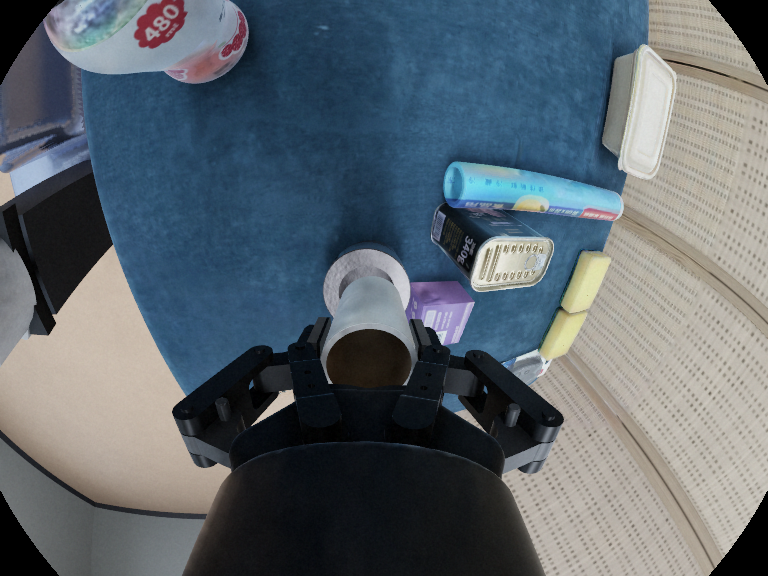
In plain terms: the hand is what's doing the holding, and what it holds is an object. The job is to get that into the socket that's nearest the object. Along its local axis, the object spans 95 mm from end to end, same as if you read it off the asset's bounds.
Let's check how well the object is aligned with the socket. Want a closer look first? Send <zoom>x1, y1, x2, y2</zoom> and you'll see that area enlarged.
<zoom>250, 220, 450, 420</zoom>
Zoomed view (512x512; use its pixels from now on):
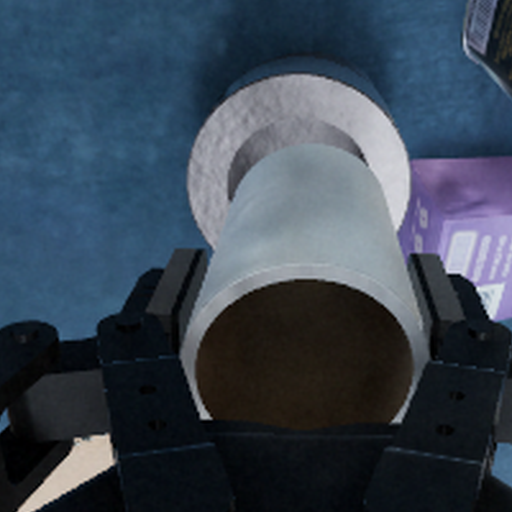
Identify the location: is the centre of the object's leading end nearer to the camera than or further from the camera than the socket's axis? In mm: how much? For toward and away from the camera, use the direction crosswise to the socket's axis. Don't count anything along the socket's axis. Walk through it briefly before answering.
Leading end at [308, 216], socket at [298, 185]
Gap along the axis ≈ 37.7 mm
Pushed straight in, it lands at [310, 181]
Its miss has a component of 4.6 px nearer to the camera
Scale that way ≈ 2.74 px/mm
Offset = 4.6 / 2.74 = 1.7 mm
So: nearer, 1.7 mm
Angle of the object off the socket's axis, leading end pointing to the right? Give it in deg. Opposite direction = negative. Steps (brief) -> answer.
Leading end at [308, 216]
50 mm back along its center line: [306, 281]
If it were straight, that would be at [306, 284]
The difference has a component of 0.2 px to the left
At about 4.16 px/mm, that's 0.2 / 4.16 = 0.0 mm
Its rear end leans asin(0.0 / 50) = 0° that way
So: 0
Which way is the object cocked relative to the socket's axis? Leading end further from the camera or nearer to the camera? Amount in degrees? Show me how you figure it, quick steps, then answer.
Leading end at [308, 216]
50 mm back along its center line: [306, 281]
If it were straight, that would be at [306, 284]
The difference has a component of 2.9 px nearer to the camera
At about 3.79 px/mm, that's 2.9 / 3.79 = 0.8 mm
Its rear end leans asin(0.8 / 50) = 1° that way, so its leading end points further from the camera
So: further, 1 degree
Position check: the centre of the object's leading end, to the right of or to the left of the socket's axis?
right
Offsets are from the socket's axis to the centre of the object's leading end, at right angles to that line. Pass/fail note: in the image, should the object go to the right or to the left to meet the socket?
To the left
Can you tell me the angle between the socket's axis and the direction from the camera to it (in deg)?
17 degrees
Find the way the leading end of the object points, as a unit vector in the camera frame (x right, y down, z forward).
[-0.03, -0.26, 0.97]
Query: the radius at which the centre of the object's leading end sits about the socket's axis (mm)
4.3 mm
